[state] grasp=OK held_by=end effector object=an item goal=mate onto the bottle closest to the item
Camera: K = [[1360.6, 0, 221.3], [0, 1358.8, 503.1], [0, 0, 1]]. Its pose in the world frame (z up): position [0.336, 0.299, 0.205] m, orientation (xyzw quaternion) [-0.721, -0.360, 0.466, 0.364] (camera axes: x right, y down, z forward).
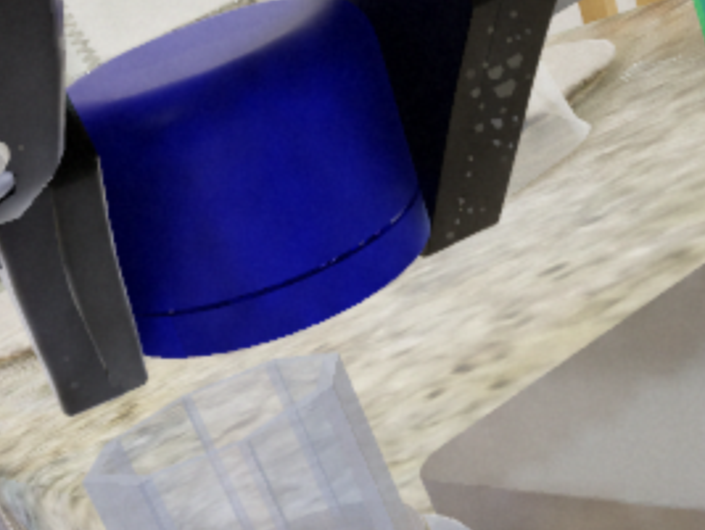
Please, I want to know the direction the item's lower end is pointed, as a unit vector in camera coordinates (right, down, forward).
[0.33, 0.82, 0.47]

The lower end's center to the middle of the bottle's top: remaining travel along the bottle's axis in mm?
6.8 mm

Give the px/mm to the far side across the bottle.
3.0

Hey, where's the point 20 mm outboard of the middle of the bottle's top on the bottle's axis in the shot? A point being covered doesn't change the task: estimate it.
(106, 192)

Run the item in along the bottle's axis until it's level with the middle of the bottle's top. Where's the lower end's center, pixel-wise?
(300, 346)

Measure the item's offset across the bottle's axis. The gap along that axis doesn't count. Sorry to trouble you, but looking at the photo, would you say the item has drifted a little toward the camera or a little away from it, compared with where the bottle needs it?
away

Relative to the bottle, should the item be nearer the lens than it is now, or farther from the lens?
Nearer

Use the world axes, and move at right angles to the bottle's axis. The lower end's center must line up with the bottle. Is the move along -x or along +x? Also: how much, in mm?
+x, 7.3 mm

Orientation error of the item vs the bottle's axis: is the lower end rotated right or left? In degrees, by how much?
left, 4°

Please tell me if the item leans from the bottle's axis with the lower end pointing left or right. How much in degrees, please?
left, 4°

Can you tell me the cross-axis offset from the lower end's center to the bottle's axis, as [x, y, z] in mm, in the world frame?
[7.3, -11.7, 0.0]

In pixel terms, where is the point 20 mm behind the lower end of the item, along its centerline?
(192, 56)

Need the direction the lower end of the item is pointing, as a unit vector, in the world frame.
[-0.19, -0.02, -0.98]

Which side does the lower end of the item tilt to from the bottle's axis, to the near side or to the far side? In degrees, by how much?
far side, 10°

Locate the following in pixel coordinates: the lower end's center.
(269, 277)

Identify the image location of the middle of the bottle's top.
(211, 416)

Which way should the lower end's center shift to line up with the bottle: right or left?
left

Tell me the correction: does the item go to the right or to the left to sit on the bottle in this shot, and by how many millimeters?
To the left, 9.4 millimeters
